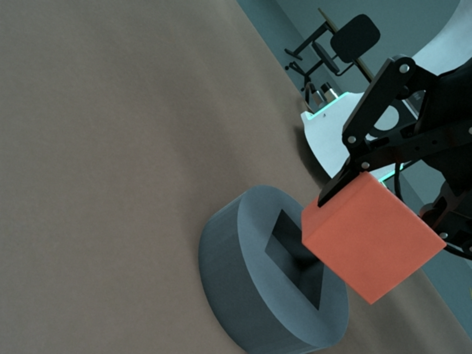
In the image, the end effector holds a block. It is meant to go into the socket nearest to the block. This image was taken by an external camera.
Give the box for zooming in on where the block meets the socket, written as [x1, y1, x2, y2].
[190, 104, 440, 354]
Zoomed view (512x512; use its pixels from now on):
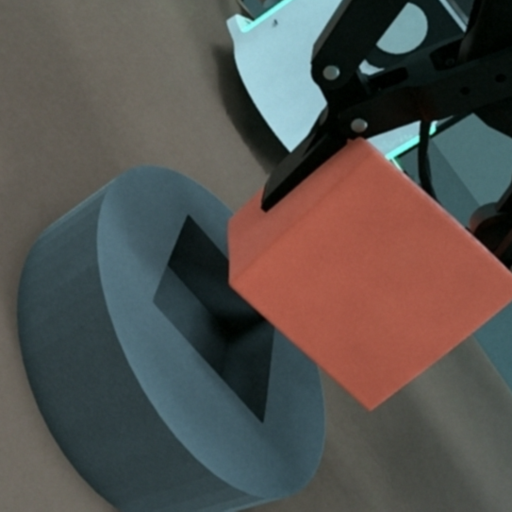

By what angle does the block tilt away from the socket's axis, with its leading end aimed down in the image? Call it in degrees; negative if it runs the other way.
+14.1

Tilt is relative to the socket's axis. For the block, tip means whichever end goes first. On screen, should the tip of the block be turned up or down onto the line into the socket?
up

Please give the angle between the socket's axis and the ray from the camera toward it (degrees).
60.5

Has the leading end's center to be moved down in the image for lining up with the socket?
No

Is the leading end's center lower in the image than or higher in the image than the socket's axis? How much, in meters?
0.0090 m lower

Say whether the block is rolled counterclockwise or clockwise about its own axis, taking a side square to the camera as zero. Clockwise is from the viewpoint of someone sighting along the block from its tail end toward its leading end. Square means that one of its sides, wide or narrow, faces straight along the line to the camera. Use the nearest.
Counterclockwise

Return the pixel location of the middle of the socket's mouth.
(222, 309)

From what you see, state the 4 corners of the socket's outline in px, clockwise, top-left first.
(187, 213), (277, 315), (263, 424), (151, 301)

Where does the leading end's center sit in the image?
(289, 304)

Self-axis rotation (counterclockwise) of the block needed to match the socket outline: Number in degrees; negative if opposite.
+2.7

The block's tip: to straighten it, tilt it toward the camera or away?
Away, by 8.9°.

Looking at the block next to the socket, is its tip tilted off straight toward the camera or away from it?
Its tip is tilted off toward the camera.

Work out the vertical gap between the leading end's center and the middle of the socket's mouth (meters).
0.0280

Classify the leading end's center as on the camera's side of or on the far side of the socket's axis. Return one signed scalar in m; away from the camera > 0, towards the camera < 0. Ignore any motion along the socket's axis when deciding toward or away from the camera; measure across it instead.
-0.0038

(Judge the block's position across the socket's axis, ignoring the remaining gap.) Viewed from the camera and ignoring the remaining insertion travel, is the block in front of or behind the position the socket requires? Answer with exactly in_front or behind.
in_front

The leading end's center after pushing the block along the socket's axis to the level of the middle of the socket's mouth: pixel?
(228, 333)

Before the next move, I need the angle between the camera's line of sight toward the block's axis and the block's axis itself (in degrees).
75.0

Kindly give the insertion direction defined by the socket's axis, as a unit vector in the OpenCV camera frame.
[-0.67, 0.52, 0.52]

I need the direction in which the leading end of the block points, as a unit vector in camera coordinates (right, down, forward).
[-0.64, 0.71, 0.30]
